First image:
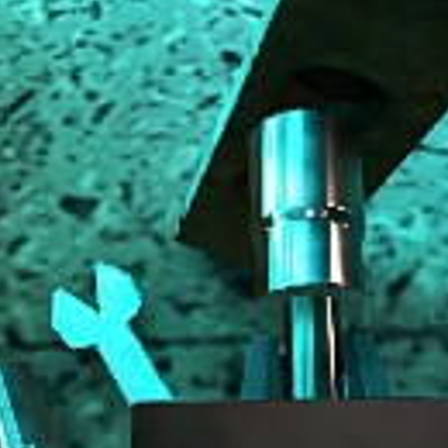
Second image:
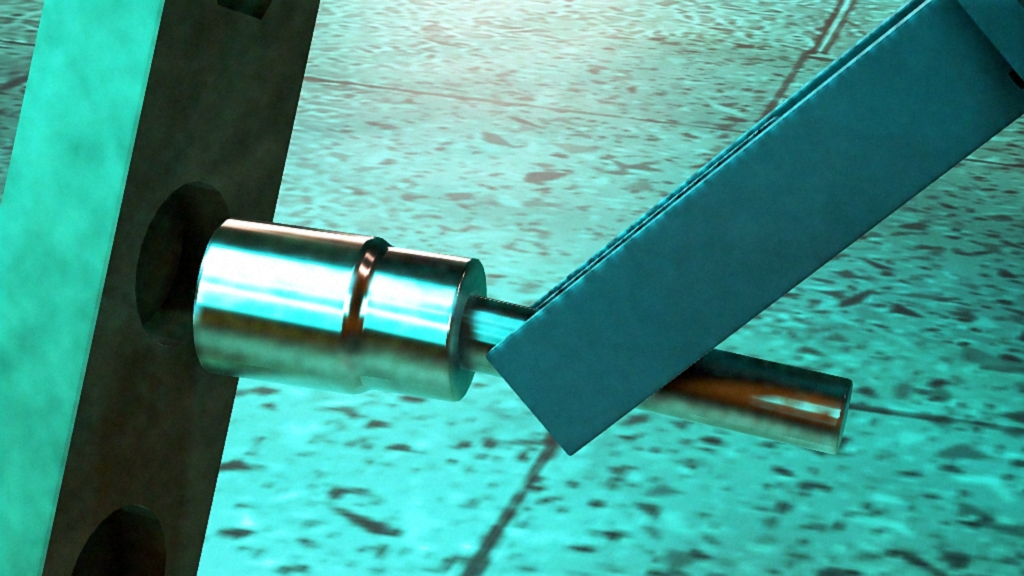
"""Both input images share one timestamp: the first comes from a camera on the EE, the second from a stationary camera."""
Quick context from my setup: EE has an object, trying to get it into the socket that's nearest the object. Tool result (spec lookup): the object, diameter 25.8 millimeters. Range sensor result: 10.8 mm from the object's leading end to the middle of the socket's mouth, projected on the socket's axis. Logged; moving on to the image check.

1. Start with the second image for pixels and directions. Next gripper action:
Swing the object's tail end 5 degrees toward the bottom of the picture and 13 degrees nearer to the camera, pivoting on its leading end. Move the object 0.35 cm toward the top of the picture and 0.45 cm further from the camera. Then slide it straight in.
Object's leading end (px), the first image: (303, 138)
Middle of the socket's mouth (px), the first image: (333, 102)
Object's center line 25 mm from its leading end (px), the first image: (308, 232)
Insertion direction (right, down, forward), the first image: [0.23, -0.81, 0.54]
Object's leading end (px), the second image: (220, 294)
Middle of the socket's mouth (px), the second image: (185, 264)
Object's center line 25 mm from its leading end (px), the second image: (366, 315)
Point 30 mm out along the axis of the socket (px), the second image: (338, 300)
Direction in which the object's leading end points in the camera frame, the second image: [-0.97, -0.14, 0.21]
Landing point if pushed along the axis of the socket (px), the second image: (166, 281)
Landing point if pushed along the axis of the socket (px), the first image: (311, 102)

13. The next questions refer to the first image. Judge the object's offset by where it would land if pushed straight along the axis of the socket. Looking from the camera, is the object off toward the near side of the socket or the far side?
Far side
